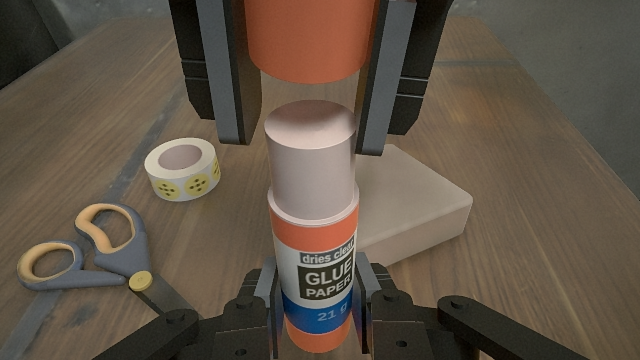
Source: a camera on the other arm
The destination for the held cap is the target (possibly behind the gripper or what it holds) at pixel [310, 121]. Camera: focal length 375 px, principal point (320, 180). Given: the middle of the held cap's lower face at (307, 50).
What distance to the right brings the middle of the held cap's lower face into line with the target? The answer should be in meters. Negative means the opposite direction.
0.000
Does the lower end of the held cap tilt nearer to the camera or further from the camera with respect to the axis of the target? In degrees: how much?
9 degrees further
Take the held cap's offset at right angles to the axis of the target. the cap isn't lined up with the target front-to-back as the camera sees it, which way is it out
back, away from the camera
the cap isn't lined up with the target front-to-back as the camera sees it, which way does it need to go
forward, toward the camera
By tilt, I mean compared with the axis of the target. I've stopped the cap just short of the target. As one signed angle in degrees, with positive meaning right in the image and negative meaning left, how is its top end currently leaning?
4°
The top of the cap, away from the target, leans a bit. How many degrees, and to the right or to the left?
4° to the right
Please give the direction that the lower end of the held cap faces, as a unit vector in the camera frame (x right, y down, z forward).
[-0.05, 0.65, 0.75]
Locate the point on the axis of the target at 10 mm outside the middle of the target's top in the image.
(309, 85)
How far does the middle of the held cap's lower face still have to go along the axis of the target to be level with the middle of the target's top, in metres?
0.017 m
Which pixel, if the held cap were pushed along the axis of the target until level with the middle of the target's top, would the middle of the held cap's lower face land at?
(310, 115)
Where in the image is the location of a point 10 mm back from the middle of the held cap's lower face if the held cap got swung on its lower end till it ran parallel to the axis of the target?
(306, 4)
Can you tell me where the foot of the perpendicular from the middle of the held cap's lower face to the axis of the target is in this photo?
(308, 55)
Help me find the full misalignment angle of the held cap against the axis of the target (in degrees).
10
